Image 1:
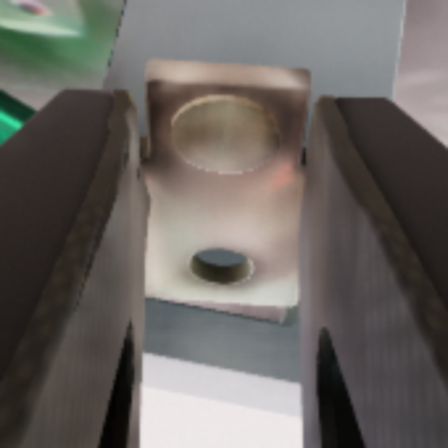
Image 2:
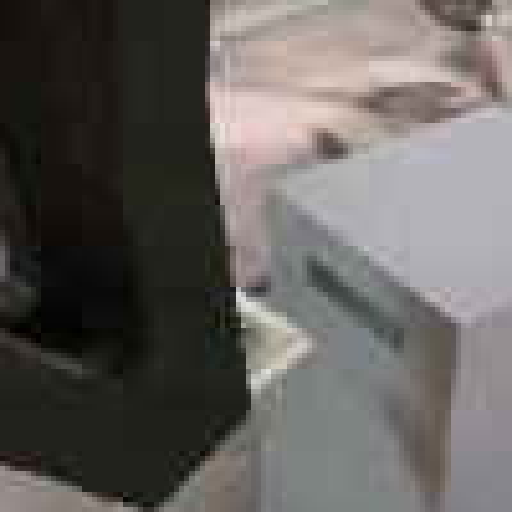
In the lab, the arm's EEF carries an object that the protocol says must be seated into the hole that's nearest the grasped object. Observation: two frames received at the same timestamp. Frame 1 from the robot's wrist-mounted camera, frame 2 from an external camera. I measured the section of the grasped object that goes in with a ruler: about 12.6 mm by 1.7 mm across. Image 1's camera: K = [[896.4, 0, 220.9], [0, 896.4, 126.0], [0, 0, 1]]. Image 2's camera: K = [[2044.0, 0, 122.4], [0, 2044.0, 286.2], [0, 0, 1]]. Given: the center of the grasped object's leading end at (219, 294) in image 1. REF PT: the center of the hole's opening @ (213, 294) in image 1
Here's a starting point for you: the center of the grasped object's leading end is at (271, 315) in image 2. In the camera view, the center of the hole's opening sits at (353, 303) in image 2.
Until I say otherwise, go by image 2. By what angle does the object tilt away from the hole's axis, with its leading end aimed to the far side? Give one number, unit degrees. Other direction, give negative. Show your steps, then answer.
If it were straight, the object would be seen about 60° from end-on
It's seen about 72° from end-on
Its tail end leans 72 - 60 = 12° to the far side, so its leading end points to the near side
Answer: -12
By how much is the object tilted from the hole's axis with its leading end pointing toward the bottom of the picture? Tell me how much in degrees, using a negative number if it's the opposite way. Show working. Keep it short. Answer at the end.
Leading end at (271, 315)
10 mm back along its center line: (193, 377)
If it were straight, that would be at (186, 349)
The difference has a component of 28.8 px toward the bottom of the picture
At about 10.51 px/mm, that's 28.8 / 10.51 = 2.7 mm
Its tail end leans asin(2.7 / 10) = 16° that way, so its leading end points toward the top of the picture
Answer: -16
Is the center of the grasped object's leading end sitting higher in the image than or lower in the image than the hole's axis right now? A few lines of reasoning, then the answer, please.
Leading end at (271, 315), hole at (353, 303)
Gap along the axis ≈ 9.6 mm
Pushed straight in, it lands at (349, 283)
Its miss has a component of 19.8 px toward the top of the picture
Scale that way ≈ 10.1 px/mm
Offset = 19.8 / 10.1 = 2.0 mm
Answer: Higher
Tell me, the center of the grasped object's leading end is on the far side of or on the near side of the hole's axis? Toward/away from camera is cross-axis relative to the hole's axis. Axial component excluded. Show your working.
Leading end at (271, 315), hole at (353, 303)
Gap along the axis ≈ 9.6 mm
Pushed straight in, it lands at (349, 283)
Its miss has a component of 3.5 px to the near side
Scale that way ≈ 5.4 px/mm
Offset = 3.5 / 5.4 = 0.6 mm
Answer: Near side
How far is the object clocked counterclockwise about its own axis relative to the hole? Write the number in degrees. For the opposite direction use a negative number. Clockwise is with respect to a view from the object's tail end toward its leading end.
7
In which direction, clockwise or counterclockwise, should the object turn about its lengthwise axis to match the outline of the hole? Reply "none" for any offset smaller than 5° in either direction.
Clockwise
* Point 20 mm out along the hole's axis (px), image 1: (213, 236)
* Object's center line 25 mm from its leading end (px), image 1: (228, 80)
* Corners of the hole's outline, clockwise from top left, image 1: (145, 264), (289, 292), (284, 323), (138, 295)
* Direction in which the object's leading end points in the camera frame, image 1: [-0.02, 0.67, 0.75]
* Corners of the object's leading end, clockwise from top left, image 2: (230, 285), (308, 333), (313, 346), (236, 297)
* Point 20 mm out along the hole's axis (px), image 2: (187, 371)
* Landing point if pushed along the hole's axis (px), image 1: (219, 315)
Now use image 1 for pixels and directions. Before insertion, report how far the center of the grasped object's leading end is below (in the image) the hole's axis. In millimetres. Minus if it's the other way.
2.0
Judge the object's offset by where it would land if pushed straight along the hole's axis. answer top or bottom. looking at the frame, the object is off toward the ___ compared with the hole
bottom
